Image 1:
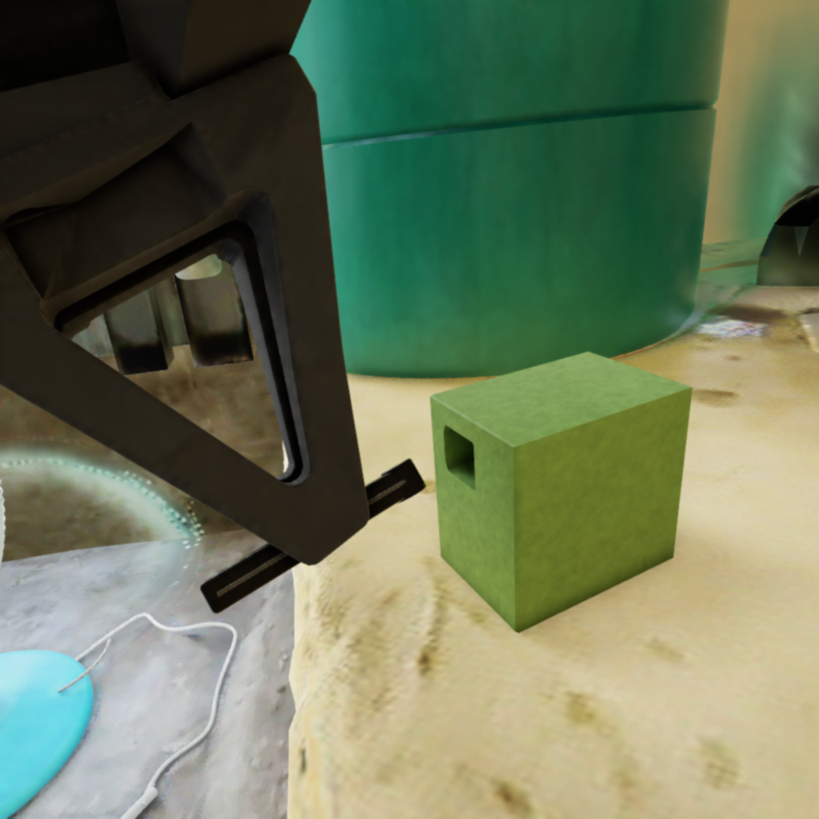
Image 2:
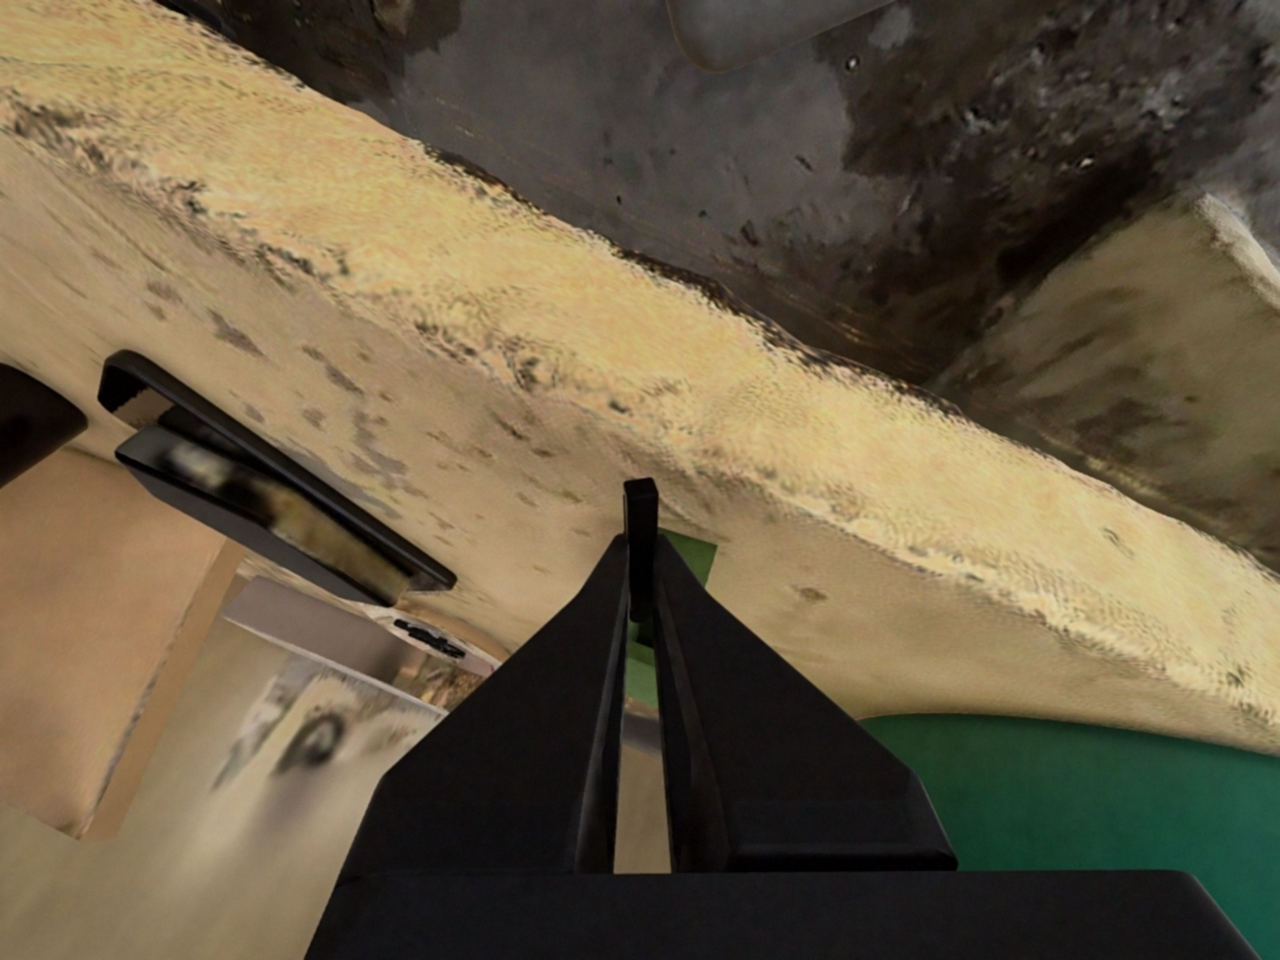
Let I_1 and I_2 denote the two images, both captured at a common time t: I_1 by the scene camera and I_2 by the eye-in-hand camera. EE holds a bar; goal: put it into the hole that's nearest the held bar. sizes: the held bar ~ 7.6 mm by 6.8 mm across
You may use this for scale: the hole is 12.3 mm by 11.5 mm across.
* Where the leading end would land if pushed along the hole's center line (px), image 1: (465, 456)
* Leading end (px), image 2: (641, 612)
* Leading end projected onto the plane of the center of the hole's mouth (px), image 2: (640, 628)
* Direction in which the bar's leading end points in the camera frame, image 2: [0.00, 0.76, 0.65]
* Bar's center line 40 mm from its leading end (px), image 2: (640, 508)
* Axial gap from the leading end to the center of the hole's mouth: 12 mm
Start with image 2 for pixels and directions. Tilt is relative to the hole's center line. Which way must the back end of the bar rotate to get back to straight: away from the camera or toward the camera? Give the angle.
Toward the camera, 12°
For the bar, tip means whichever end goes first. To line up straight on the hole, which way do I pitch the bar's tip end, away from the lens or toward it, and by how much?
Away from the lens, 12°
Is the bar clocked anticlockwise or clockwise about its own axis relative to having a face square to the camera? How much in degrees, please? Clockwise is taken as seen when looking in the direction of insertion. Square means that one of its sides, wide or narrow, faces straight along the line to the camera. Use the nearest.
Anticlockwise, 12°
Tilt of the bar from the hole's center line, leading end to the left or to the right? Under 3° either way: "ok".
ok
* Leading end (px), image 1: (416, 472)
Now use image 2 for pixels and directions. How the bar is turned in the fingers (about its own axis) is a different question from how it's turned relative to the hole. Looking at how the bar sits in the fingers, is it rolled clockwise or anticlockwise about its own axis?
Anticlockwise
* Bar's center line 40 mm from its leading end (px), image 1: (239, 579)
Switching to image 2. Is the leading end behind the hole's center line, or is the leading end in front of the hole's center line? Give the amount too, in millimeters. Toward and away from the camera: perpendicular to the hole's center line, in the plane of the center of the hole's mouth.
0 mm
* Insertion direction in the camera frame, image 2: [0.00, 0.61, 0.79]
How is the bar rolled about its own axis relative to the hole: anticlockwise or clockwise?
Anticlockwise
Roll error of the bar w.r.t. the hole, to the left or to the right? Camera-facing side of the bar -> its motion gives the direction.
Right
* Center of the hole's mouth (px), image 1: (458, 456)
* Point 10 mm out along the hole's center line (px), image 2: (652, 614)
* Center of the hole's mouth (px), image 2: (651, 627)
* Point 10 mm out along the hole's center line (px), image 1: (418, 469)
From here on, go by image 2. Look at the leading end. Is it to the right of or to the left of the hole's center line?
Left
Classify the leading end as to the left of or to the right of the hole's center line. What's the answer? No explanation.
Left
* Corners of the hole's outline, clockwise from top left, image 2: (638, 603), (676, 616), (664, 653), (624, 638)
